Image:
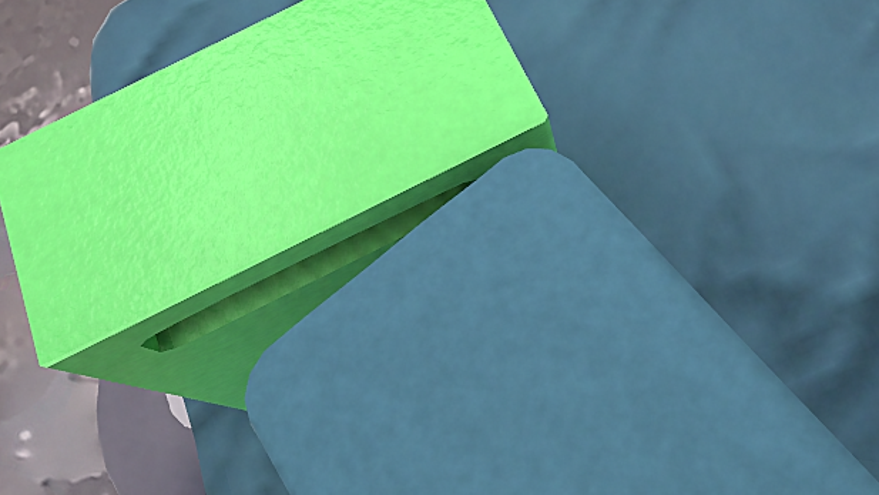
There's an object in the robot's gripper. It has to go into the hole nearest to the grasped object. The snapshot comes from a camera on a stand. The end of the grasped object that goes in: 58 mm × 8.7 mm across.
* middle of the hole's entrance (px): [316, 266]
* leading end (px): [394, 260]
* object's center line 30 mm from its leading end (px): [513, 422]
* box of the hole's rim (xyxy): [140, 180, 484, 351]
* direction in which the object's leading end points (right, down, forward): [-0.58, -0.66, 0.47]
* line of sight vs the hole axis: 68°
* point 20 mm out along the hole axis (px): [360, 379]
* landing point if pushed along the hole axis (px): [372, 209]
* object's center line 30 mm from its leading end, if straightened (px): [477, 453]
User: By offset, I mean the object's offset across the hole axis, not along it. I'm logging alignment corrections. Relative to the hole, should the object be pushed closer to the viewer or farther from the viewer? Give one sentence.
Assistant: It should be pushed farther from the viewer.
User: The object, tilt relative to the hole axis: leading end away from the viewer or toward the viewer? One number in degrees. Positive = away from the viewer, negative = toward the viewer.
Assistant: 10
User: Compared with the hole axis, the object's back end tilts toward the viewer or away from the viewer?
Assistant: toward
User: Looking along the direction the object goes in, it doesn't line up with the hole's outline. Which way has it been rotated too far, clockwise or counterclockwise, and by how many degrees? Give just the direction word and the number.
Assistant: counterclockwise 3
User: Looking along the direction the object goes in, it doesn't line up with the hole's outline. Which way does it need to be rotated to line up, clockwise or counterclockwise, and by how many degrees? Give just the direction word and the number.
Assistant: clockwise 3
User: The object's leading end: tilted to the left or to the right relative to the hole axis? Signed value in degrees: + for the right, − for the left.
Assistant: -11
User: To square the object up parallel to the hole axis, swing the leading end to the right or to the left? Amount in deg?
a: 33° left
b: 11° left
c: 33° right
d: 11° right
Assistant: d
